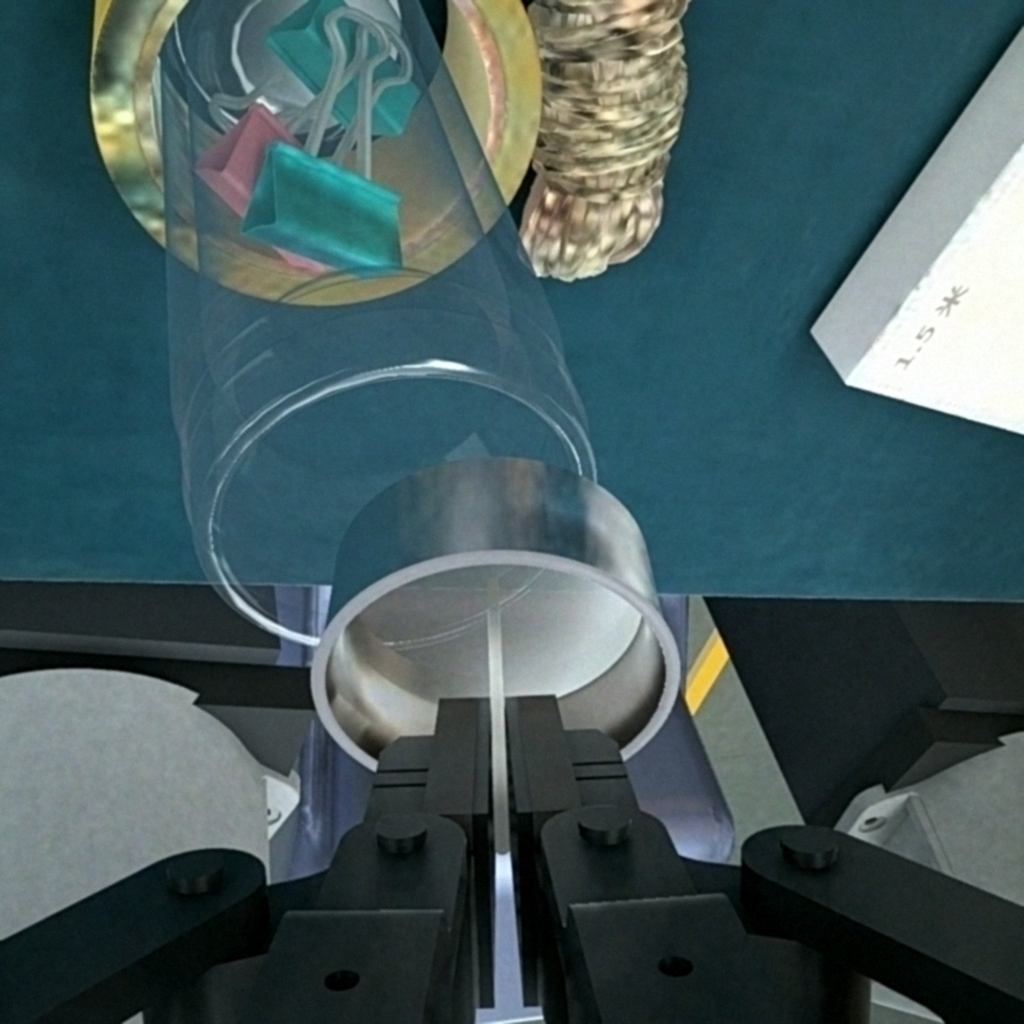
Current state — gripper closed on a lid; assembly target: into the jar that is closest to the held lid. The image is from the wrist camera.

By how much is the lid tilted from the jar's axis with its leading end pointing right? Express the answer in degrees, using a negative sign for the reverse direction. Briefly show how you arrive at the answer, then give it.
Leading end at [492, 579]
30 mm back along its center line: [498, 737]
If it were straight, that would be at [539, 742]
The difference has a component of 38.8 px left
At about 7.52 px/mm, that's 38.8 / 7.52 = 5.2 mm
Its rear end leans asin(5.2 / 30) = 10° that way, so its leading end points right
Answer: 10
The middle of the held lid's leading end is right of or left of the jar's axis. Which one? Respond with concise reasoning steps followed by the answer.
Leading end at [492, 579], jar at [403, 523]
Gap along the axis ≈ 8.3 mm
Pushed straight in, it lands at [481, 540]
Its miss has a component of 71.4 px right
Scale that way ≈ 6.51 px/mm
Offset = 71.4 / 6.51 = 11.0 mm
Answer: right
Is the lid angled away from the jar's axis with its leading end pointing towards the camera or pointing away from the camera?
away
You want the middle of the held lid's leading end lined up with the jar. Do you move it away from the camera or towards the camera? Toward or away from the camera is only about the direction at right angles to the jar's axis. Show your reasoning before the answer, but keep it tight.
Leading end at [492, 579], jar at [403, 523]
Gap along the axis ≈ 8.3 mm
Pushed straight in, it lands at [481, 540]
Its miss has a component of 36.1 px away from the camera
Scale that way ≈ 4.49 px/mm
Offset = 36.1 / 4.49 = 8.0 mm
Answer: towards
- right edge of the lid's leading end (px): [648, 558]
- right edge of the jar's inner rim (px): [577, 479]
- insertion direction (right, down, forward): [-0.22, -0.69, 0.69]
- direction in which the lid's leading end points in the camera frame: [-0.04, -0.65, 0.76]
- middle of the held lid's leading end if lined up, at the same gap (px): [412, 563]
